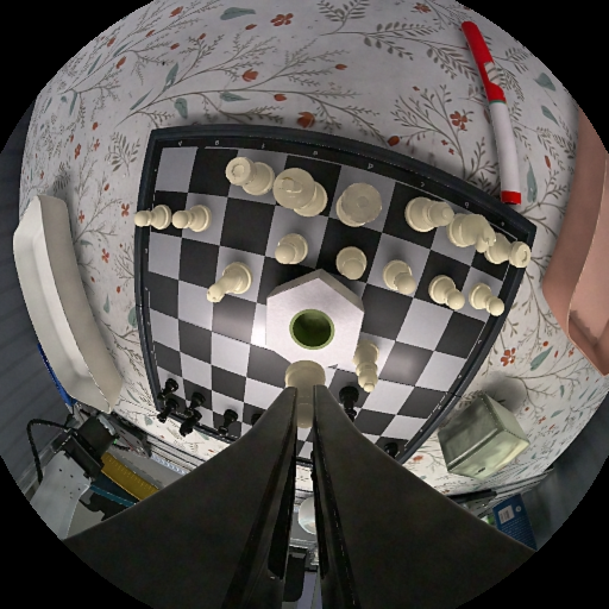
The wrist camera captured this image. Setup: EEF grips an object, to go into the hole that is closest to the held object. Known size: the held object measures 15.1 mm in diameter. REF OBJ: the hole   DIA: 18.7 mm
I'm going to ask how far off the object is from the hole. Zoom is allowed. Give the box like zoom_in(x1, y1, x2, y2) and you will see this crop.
zoom_in(220, 260, 420, 460)
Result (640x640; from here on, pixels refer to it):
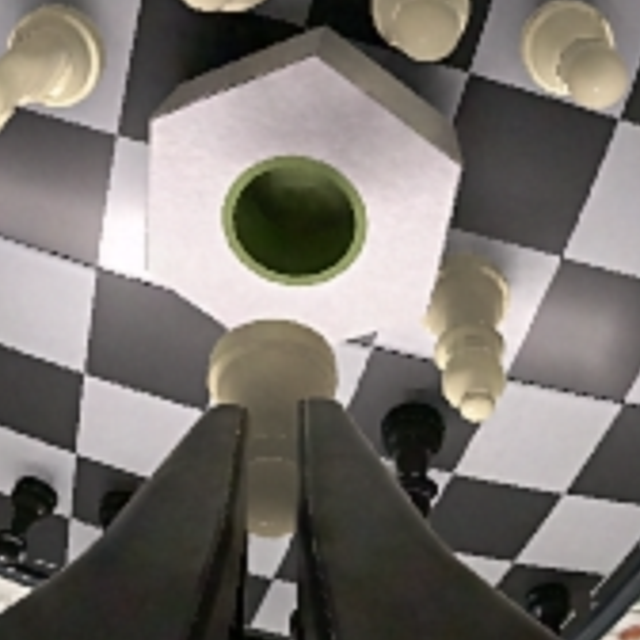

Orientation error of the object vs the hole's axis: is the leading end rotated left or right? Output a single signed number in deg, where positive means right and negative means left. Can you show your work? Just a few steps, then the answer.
Leading end at (273, 364)
20 mm back along its center line: (271, 500)
If it were straight, that would be at (243, 485)
The difference has a component of 31.3 px right
At about 10.08 px/mm, that's 31.3 / 10.08 = 3.1 mm
Its back end leans asin(3.1 / 20) = 9° that way, so its leading end points left
Answer: -9

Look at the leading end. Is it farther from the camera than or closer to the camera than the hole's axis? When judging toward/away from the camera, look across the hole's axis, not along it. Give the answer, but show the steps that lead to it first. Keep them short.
Leading end at (273, 364), hole at (293, 223)
Gap along the axis ≈ 29.0 mm
Pushed straight in, it lands at (300, 247)
Its miss has a component of 21.8 px farther from the camera
Scale that way ≈ 5.76 px/mm
Offset = 21.8 / 5.76 = 3.8 mm
Answer: Farther

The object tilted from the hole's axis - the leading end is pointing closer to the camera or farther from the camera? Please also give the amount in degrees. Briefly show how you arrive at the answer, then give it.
Leading end at (273, 364)
20 mm back along its center line: (271, 500)
If it were straight, that would be at (243, 485)
The difference has a component of 10.3 px farther from the camera
At about 6.43 px/mm, that's 10.3 / 6.43 = 1.6 mm
Its back end leans asin(1.6 / 20) = 5° that way, so its leading end points closer to the camera
Answer: 5° closer
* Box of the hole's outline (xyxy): [232, 166, 356, 277]
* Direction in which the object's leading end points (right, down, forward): [0.01, -0.46, 0.89]
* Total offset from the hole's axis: 4.2 mm
